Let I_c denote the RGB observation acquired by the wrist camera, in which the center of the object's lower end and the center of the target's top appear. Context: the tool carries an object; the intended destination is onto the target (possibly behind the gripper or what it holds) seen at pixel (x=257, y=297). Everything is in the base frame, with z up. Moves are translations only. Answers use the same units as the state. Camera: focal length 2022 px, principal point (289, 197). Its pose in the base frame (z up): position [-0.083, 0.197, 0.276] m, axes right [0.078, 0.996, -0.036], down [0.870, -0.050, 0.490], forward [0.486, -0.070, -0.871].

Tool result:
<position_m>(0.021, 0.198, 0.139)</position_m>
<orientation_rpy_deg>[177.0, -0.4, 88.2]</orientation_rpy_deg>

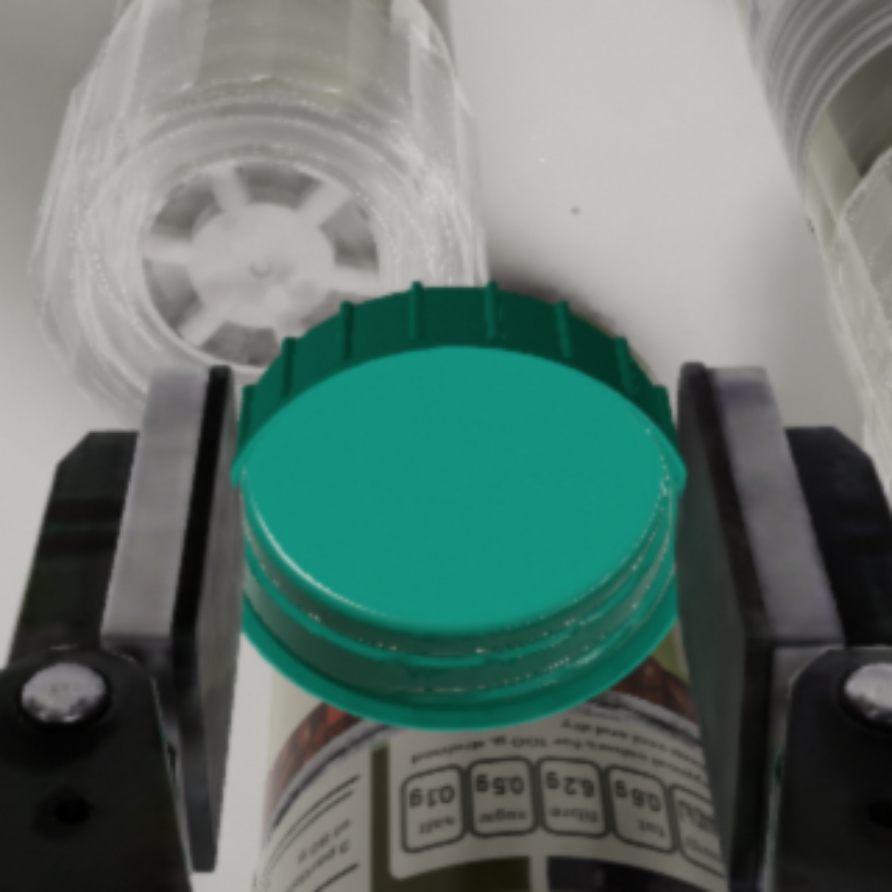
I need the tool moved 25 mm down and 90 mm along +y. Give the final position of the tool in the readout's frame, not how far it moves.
(0.021, 0.288, 0.114)

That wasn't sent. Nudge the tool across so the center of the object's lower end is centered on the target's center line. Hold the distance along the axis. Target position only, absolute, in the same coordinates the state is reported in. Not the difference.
(0.022, 0.179, 0.139)
